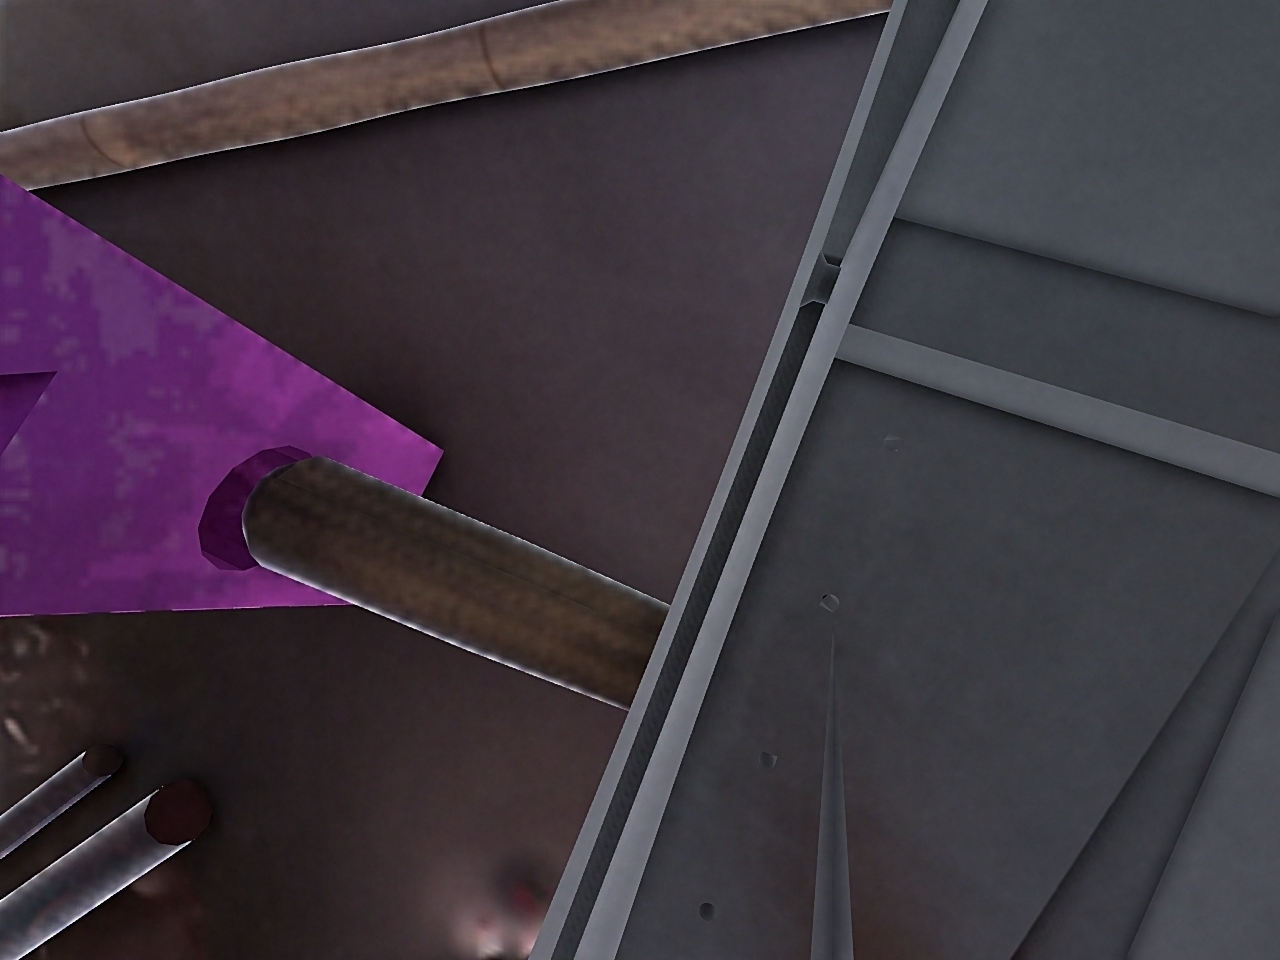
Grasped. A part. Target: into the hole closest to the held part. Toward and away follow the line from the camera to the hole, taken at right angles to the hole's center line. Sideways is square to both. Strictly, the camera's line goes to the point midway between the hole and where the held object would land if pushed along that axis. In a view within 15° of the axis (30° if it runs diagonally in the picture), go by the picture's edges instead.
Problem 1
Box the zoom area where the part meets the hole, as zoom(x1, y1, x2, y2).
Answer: zoom(0, 160, 630, 790)
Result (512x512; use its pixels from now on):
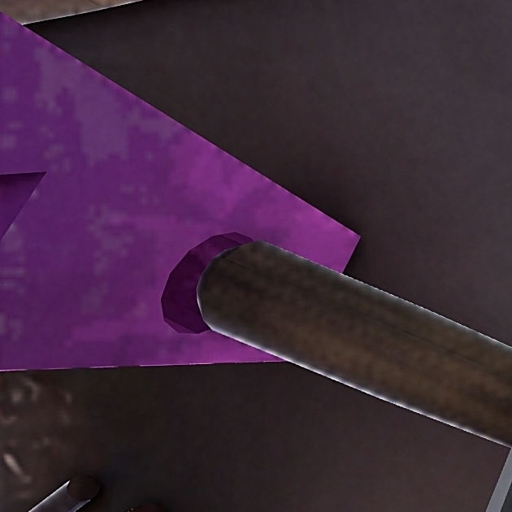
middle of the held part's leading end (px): (225, 277)
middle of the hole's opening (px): (216, 283)
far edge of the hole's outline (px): (249, 297)
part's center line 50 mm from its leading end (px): (379, 341)
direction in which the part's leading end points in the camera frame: [-0.93, -0.37, 0.05]
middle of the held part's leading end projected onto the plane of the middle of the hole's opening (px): (218, 274)
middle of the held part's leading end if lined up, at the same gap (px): (224, 286)
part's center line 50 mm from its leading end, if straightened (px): (371, 345)
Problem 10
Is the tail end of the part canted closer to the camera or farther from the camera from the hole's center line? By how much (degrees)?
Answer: farther, 5°
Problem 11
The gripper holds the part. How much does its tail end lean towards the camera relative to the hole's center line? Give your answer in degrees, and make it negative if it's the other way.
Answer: -5
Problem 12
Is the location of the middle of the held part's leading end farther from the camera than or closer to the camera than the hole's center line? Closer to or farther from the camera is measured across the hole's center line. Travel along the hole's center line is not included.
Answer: closer
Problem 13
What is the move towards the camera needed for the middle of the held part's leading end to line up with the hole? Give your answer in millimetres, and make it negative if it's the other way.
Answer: -2
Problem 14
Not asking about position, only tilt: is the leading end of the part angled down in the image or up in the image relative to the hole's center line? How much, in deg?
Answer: down, 2°
